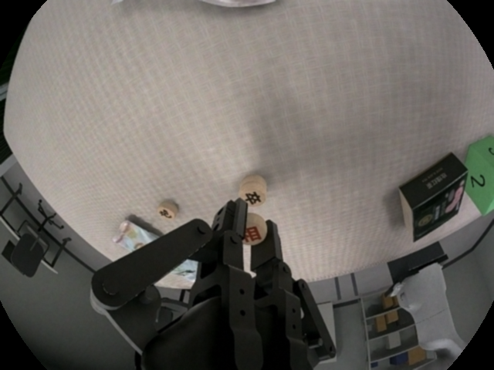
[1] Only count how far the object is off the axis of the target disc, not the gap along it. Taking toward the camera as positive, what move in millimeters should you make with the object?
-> -4.4 mm
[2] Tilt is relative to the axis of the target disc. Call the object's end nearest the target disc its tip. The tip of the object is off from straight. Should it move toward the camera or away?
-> toward
